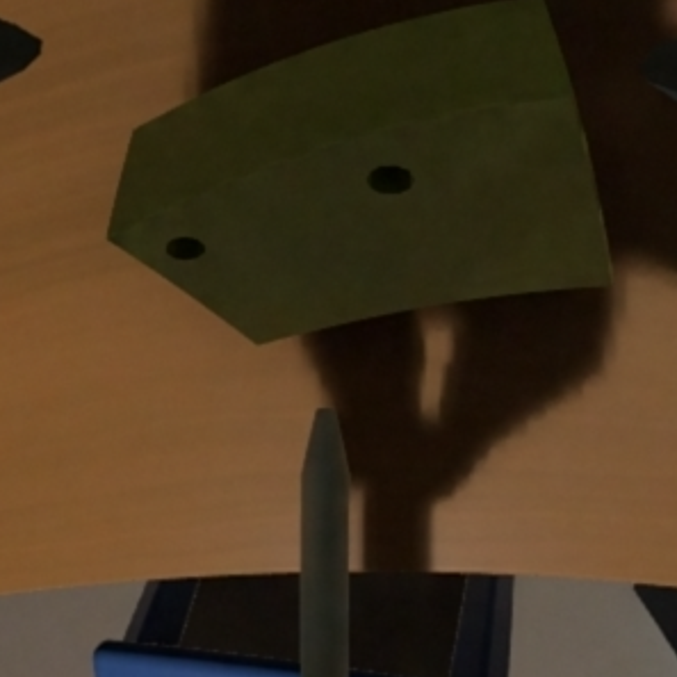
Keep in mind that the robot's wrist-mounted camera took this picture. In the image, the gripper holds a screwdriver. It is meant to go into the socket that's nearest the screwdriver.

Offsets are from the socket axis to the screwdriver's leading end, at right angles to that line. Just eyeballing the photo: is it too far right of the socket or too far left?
It's too far left.
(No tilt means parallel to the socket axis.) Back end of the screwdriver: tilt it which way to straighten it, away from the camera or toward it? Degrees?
Toward the camera, 15°
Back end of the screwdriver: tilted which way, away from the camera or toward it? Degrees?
Away from the camera, 15°
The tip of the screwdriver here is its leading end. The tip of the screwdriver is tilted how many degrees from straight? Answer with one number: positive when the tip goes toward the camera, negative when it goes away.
+15°
